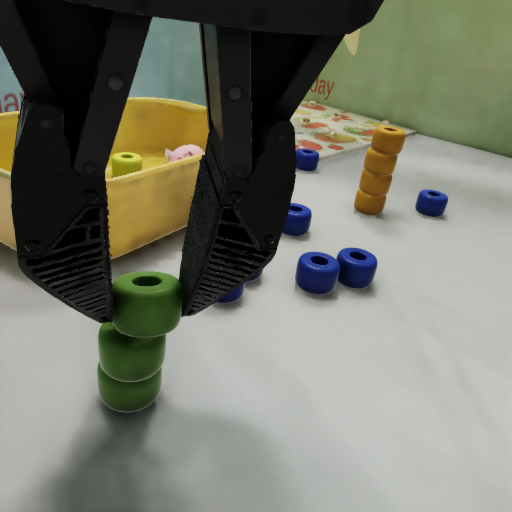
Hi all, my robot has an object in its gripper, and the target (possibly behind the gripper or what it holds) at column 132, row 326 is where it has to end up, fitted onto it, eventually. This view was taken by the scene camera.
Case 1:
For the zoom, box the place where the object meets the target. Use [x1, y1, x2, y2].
[70, 230, 250, 410]
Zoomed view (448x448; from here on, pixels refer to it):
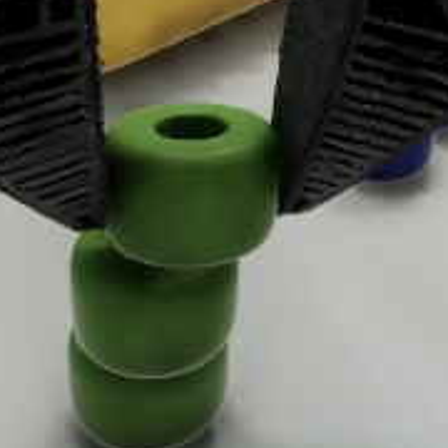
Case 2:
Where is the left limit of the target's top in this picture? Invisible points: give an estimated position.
[73, 244]
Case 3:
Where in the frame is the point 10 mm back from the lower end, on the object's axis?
[191, 178]
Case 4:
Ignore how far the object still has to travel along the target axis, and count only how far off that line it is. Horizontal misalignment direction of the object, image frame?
right
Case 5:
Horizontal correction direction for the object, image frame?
left
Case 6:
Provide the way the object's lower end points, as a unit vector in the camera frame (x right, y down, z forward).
[-0.07, 0.95, 0.30]
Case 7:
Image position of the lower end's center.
[191, 234]
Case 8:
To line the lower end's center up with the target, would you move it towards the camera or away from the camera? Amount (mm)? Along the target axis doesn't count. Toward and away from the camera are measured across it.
3 mm away
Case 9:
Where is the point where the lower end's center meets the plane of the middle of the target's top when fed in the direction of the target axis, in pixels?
[191, 251]
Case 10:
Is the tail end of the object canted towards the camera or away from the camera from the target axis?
Away
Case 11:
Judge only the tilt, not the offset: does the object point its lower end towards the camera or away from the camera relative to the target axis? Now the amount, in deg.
12° towards
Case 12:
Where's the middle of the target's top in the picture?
[155, 241]
